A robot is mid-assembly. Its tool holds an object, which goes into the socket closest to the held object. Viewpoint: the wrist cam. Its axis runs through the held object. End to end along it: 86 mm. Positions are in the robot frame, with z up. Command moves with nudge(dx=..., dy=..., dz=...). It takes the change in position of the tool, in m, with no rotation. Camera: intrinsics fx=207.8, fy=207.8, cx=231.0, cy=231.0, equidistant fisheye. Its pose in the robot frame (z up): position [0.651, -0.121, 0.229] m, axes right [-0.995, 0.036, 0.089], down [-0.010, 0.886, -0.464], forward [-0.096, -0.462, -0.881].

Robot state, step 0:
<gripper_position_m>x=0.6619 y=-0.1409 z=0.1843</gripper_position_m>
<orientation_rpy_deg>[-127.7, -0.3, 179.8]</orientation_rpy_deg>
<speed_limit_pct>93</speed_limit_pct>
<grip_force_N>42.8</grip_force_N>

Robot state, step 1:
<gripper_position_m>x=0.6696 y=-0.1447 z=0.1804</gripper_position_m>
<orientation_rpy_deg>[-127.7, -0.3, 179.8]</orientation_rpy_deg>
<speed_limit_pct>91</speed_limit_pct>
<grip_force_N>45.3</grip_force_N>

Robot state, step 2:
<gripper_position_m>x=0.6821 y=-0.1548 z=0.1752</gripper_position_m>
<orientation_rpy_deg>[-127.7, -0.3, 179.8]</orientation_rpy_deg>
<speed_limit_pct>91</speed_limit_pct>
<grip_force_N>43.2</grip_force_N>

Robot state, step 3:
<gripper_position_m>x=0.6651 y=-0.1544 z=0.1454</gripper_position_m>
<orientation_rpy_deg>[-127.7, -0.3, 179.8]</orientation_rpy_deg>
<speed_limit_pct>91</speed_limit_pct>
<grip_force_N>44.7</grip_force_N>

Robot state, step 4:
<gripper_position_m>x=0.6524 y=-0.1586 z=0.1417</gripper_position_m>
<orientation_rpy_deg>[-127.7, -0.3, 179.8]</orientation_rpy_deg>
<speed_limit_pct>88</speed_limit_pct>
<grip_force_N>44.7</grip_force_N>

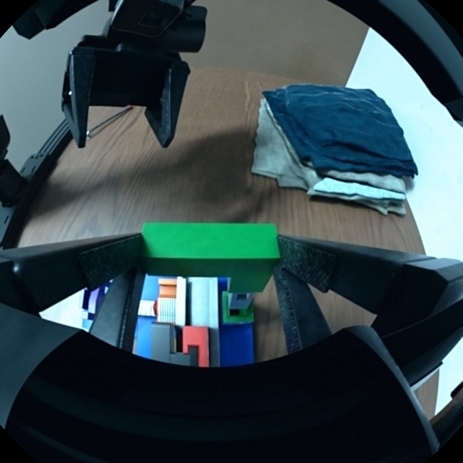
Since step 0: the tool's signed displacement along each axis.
x=-0.0095 y=-0.0177 z=-0.0426
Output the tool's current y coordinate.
-0.1586 m
